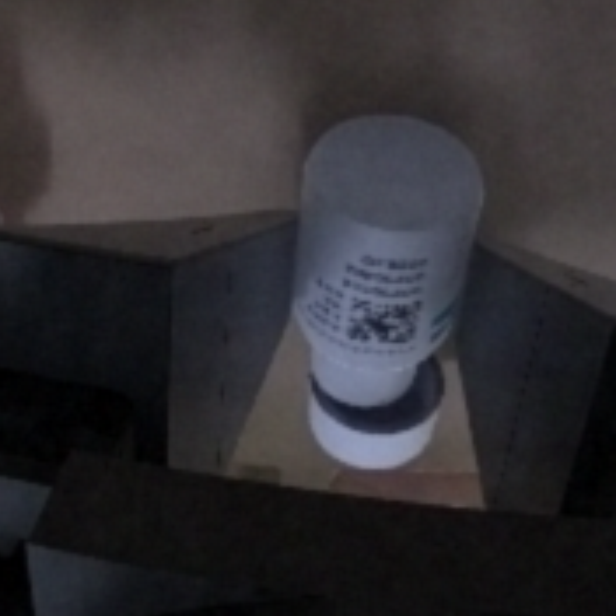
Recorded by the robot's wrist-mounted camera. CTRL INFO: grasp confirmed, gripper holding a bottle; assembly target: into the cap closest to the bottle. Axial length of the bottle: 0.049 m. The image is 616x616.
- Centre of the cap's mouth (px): [377, 378]
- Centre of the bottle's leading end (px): [363, 363]
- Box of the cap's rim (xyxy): [319, 334, 435, 426]
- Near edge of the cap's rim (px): [371, 426]
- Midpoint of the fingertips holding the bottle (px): [393, 244]
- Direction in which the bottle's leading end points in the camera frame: [-0.12, 0.77, 0.63]
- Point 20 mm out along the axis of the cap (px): [388, 306]
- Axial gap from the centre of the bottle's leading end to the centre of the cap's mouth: 1.0 mm
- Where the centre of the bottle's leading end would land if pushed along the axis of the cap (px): [362, 367]
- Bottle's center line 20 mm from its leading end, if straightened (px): [373, 290]

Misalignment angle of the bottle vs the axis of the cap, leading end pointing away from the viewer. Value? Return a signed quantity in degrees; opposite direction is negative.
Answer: 1.3

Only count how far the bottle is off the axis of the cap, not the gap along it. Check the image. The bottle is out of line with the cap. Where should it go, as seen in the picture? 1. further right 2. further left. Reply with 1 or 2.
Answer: 1

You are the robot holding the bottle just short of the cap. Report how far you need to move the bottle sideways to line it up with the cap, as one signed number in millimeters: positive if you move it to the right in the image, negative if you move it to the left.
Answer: +3.0 mm
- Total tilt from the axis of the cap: 1.8 deg
